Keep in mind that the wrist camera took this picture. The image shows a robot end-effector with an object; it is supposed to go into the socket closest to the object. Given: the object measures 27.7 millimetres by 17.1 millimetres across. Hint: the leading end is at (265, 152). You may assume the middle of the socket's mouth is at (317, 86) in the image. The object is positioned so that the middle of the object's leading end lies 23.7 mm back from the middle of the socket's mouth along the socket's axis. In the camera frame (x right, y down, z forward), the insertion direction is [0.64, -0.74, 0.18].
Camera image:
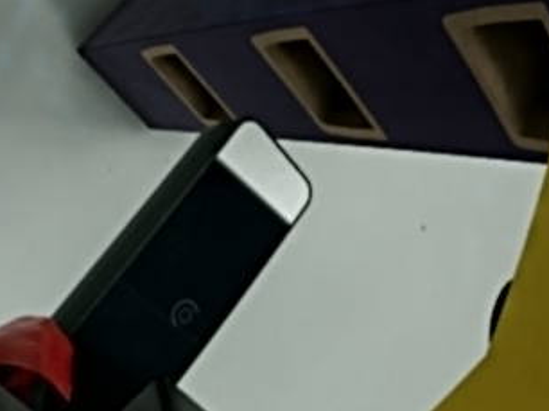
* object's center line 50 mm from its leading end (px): (138, 316)
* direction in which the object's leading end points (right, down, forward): [0.62, -0.73, 0.28]
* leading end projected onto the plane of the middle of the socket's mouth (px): (318, 82)
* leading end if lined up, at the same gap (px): (263, 155)
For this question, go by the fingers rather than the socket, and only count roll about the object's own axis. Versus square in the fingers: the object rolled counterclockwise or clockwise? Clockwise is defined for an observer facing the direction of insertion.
clockwise
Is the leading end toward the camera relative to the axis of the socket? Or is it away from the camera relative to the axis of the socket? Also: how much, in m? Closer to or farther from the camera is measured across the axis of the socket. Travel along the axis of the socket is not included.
toward, 0.0021 m
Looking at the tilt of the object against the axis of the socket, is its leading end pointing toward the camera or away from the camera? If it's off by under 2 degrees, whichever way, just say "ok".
away
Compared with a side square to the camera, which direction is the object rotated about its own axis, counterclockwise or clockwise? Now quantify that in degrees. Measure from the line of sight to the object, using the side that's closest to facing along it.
clockwise, 26.1 degrees
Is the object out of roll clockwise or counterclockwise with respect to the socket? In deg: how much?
counterclockwise, 3.6 degrees
